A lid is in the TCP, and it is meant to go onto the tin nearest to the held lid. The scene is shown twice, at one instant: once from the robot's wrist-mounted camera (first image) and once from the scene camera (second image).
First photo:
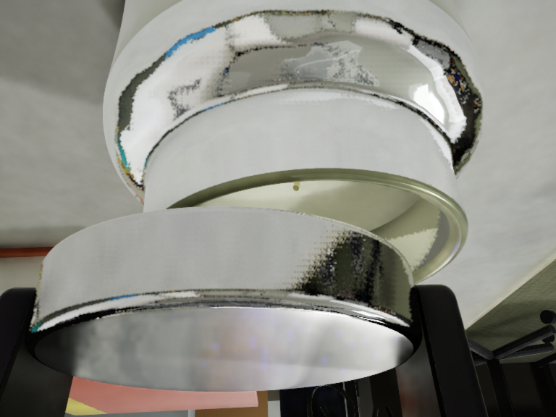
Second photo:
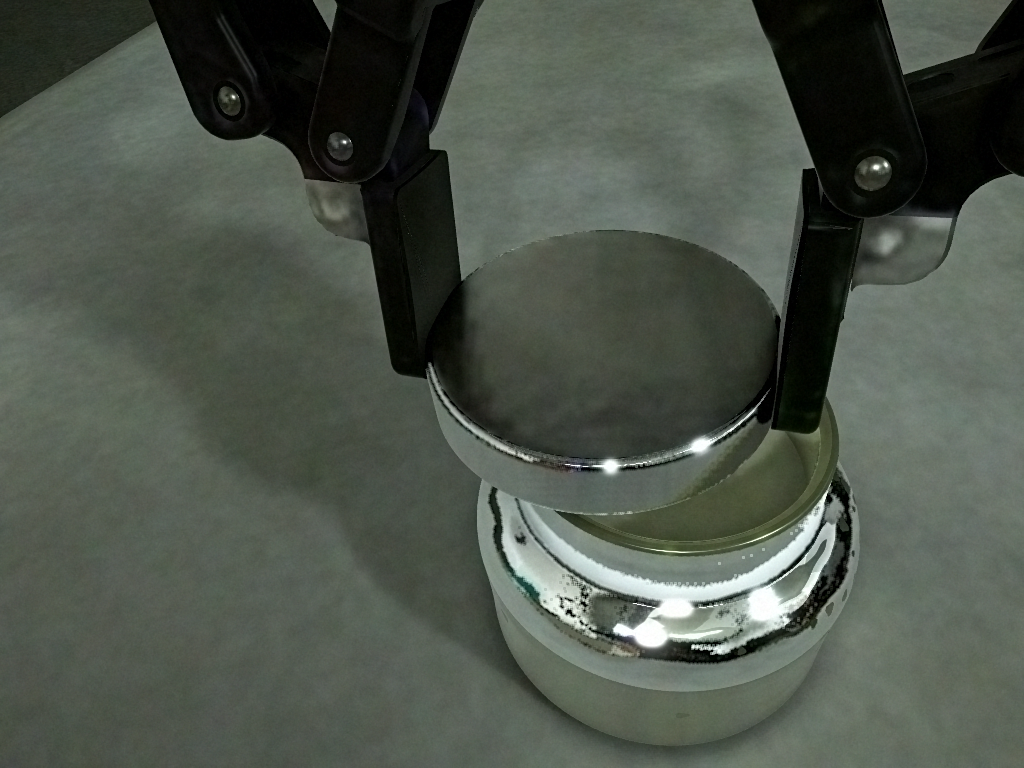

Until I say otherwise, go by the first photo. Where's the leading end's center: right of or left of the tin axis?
Left
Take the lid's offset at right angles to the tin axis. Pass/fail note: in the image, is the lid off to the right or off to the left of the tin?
Off to the left
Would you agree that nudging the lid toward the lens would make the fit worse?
Yes
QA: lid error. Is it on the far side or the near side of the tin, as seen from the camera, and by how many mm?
Near side, 1 mm
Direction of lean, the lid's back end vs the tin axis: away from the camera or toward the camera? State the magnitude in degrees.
0°
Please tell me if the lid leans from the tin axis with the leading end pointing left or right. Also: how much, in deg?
1° right
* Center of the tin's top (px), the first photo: [303, 262]
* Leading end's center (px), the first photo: [232, 292]
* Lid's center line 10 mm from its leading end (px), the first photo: [230, 348]
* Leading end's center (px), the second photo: [601, 377]
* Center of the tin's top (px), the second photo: [669, 414]
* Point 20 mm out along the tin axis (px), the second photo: [677, 335]
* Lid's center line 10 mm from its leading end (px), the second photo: [600, 337]
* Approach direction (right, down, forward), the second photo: [0.08, 0.71, 0.70]
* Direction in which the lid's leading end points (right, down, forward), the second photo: [0.10, 0.71, 0.70]
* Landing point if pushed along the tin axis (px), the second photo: [601, 398]
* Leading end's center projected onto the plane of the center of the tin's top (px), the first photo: [232, 263]
